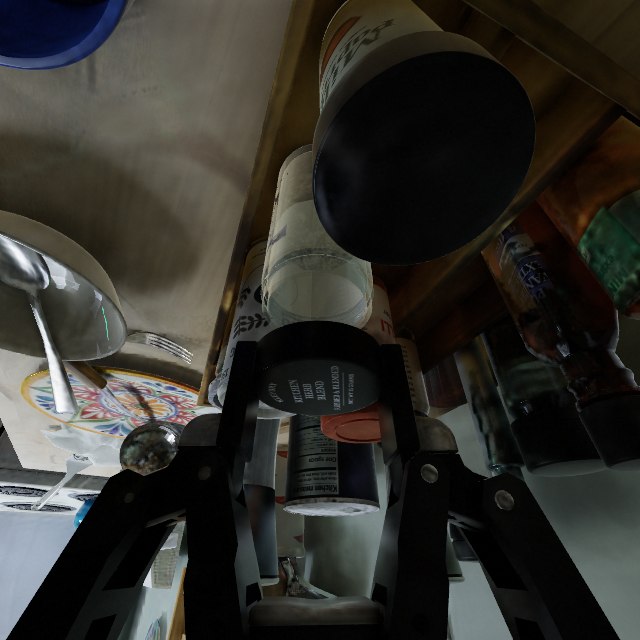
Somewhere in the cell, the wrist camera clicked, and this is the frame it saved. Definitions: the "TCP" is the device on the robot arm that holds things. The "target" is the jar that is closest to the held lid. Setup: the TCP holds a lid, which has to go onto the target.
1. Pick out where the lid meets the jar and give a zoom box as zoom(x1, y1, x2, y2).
zoom(210, 260, 390, 440)
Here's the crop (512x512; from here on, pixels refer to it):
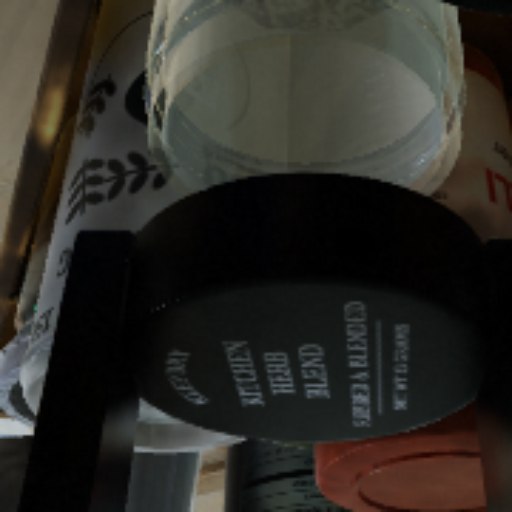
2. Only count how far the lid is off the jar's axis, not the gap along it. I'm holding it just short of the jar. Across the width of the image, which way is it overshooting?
To the right.
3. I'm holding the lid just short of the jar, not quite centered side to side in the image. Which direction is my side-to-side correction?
Leftward.
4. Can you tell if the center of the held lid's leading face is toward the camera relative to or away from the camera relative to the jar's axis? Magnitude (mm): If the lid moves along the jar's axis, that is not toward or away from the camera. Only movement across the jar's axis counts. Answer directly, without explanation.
Away, 9 mm
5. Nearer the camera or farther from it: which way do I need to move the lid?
Nearer the camera.
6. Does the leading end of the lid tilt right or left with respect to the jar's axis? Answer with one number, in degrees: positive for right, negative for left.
0
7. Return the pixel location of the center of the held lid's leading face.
(308, 279)
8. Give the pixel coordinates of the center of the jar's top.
(304, 147)
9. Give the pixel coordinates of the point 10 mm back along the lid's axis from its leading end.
(307, 345)
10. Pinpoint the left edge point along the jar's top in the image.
(147, 146)
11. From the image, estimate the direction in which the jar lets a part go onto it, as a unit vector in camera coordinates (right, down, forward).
[0.00, -0.79, 0.61]
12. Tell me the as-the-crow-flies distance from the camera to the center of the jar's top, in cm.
12.6 cm
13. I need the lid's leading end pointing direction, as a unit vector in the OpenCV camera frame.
[0.00, -0.79, 0.61]
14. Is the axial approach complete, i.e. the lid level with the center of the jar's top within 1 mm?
No
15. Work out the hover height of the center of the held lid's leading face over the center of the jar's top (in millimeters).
16 mm
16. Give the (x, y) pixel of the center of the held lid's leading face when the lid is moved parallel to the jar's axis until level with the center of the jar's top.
(308, 185)
